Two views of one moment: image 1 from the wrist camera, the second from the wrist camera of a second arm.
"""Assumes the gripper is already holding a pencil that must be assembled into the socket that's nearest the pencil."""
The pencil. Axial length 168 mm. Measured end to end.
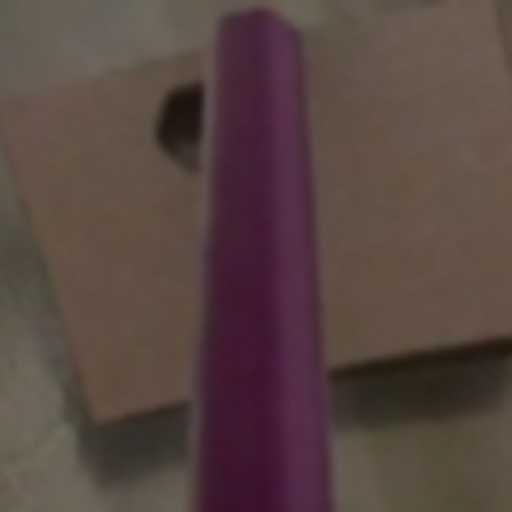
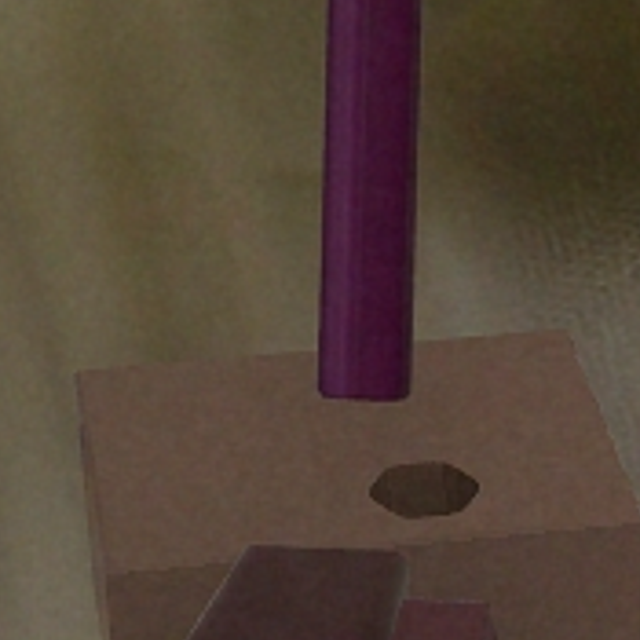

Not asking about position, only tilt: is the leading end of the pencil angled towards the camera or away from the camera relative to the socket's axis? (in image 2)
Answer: towards
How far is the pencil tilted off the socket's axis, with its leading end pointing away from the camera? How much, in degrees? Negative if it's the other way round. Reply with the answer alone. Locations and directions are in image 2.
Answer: -26
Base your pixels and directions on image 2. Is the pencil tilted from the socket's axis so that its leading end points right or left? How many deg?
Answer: 3° left
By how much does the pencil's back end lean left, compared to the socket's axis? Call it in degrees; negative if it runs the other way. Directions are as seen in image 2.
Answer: -3
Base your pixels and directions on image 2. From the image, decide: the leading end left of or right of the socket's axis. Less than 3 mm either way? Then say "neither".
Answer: left
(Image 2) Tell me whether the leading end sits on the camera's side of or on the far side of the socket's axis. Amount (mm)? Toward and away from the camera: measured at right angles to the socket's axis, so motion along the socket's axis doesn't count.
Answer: 7.1 mm to the camera's side
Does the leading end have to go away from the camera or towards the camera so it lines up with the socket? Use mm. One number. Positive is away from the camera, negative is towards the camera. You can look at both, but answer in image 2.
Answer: 7.1
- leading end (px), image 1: (254, 43)
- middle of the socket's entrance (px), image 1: (206, 125)
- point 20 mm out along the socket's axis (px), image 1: (203, 116)
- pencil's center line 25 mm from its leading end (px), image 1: (255, 144)
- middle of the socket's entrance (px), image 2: (424, 489)
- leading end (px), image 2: (364, 398)
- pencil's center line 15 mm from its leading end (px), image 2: (369, 224)
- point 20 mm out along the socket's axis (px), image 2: (420, 294)
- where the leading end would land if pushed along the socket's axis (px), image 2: (368, 531)
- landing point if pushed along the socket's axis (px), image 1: (252, 55)
